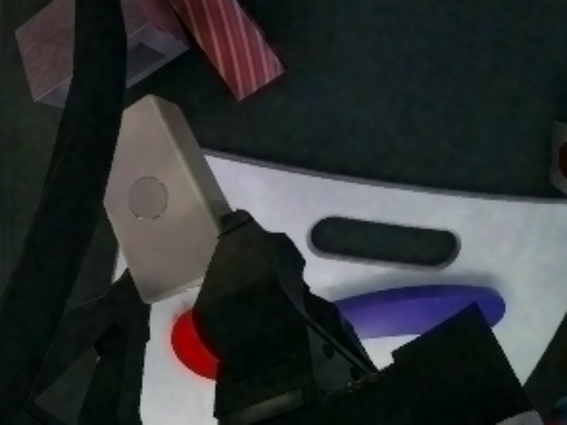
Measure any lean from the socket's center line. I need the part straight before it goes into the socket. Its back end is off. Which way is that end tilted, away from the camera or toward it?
Toward the camera.
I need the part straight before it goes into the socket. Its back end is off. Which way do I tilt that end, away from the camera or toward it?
Away from the camera.
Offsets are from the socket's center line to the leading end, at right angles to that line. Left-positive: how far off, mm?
3 mm
